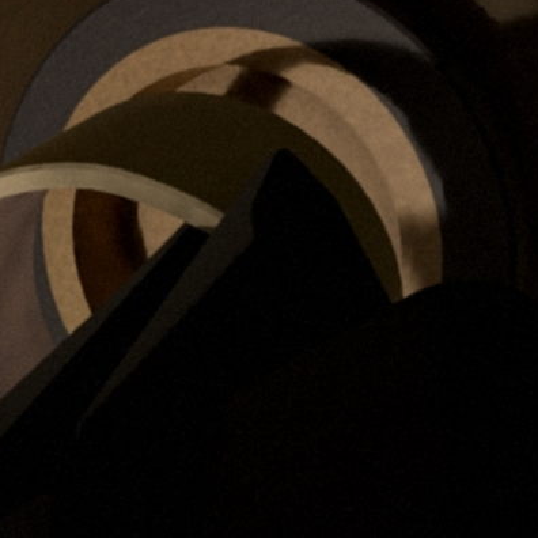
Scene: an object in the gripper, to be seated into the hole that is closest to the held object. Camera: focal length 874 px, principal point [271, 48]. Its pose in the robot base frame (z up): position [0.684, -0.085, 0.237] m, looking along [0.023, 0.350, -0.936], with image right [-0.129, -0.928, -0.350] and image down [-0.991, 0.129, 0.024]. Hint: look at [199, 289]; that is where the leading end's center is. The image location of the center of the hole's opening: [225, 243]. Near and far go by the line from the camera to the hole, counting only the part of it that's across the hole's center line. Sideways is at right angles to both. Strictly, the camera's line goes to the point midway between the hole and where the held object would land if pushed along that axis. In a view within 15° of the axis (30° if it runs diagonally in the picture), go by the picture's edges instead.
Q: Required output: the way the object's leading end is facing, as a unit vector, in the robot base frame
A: [0.17, 0.06, -0.98]
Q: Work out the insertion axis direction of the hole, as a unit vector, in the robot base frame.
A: [0.00, 0.00, -1.00]
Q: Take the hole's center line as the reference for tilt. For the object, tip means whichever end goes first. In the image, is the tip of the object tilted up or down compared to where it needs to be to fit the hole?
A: up
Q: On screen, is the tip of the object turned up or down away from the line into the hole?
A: up
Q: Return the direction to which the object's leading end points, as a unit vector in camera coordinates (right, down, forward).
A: [0.26, -0.19, 0.95]
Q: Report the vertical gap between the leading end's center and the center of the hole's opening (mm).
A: 33.7
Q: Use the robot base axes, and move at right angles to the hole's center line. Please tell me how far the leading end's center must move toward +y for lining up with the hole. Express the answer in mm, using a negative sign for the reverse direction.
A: 8.7
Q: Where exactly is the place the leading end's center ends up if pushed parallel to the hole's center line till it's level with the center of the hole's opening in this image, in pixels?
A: [258, 250]
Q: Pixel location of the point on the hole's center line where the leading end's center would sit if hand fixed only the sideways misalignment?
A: [161, 280]
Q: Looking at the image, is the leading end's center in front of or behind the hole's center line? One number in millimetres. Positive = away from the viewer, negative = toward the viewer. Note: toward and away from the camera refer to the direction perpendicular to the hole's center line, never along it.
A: -7.0
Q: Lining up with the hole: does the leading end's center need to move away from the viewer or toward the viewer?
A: Away
